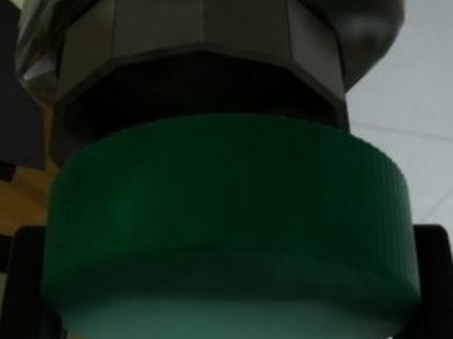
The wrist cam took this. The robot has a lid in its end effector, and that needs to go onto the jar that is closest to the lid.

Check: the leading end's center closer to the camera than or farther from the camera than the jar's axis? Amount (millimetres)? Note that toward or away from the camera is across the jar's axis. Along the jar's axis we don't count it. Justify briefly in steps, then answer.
Leading end at (227, 211), jar at (200, 154)
Gap along the axis ≈ 11.5 mm
Pushed straight on, it lands at (226, 162)
Its miss has a component of 8.3 px farther from the camera
Scale that way ≈ 3.01 px/mm
Offset = 8.3 / 3.01 = 2.8 mm
=> Farther, 2.8 mm

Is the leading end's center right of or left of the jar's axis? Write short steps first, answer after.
Leading end at (227, 211), jar at (200, 154)
Gap along the axis ≈ 11.5 mm
Pushed straight on, it lands at (226, 162)
Its miss has a component of 25.8 px right
Scale that way ≈ 5.03 px/mm
Offset = 25.8 / 5.03 = 5.1 mm
=> Right

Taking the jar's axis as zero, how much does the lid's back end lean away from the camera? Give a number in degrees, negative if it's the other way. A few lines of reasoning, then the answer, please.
If it were straight, the lid would be seen about 58° from end-on
It's seen about 64° from end-on
Its back end leans 64 - 58 = 6° farther from the camera, so its leading end points closer to the camera
=> 6
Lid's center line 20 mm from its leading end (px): (228, 312)
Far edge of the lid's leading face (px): (226, 274)
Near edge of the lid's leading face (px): (229, 111)
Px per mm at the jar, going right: 5.1
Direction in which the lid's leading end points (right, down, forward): [0.01, -0.88, 0.48]
